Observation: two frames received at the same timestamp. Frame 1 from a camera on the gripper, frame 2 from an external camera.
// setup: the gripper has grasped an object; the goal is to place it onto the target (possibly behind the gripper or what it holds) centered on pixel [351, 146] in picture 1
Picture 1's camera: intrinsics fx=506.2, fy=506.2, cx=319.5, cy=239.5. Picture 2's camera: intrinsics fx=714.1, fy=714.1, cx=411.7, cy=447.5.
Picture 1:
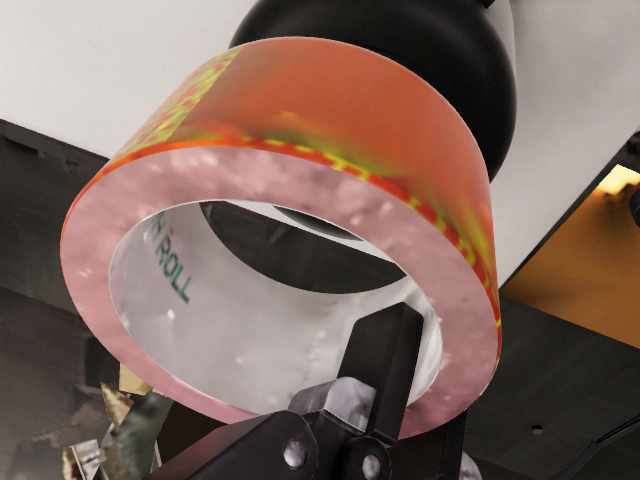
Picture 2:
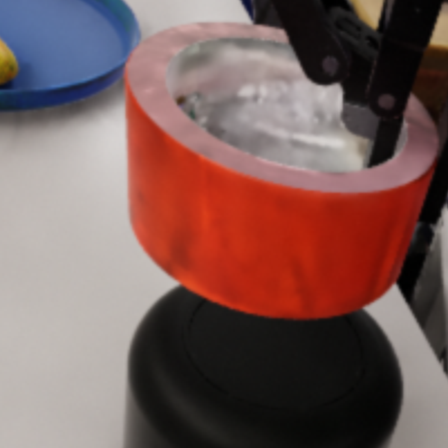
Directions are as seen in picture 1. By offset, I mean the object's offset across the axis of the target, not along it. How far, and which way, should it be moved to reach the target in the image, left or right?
5.6 mm right
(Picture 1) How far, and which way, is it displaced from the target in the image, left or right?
5.6 mm left
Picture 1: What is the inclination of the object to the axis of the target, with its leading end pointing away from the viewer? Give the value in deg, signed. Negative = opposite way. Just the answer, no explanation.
1
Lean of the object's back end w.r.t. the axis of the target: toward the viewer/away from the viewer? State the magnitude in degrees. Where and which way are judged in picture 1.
1° toward
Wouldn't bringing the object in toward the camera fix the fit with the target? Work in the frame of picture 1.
No
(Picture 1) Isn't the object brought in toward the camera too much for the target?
Yes
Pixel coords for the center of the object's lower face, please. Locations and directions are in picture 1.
[315, 205]
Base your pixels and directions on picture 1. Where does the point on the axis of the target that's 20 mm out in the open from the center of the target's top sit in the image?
[342, 176]
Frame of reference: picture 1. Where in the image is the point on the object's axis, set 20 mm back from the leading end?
[299, 250]
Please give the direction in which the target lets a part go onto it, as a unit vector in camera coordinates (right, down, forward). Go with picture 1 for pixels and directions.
[0.20, -0.66, 0.73]
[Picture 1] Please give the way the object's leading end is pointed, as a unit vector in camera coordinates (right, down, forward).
[0.20, -0.65, 0.73]
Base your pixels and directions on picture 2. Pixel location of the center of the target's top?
[276, 339]
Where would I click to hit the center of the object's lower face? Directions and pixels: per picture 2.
[272, 228]
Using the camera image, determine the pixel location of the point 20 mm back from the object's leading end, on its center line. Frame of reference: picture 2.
[279, 179]
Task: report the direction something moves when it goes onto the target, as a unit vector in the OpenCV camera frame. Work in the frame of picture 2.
[-0.28, 0.60, 0.75]
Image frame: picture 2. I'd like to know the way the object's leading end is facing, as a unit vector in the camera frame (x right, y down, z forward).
[-0.27, 0.61, 0.74]
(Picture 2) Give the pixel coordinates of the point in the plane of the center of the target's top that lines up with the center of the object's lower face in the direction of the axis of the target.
[256, 326]
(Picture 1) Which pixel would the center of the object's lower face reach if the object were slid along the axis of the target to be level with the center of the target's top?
[343, 122]
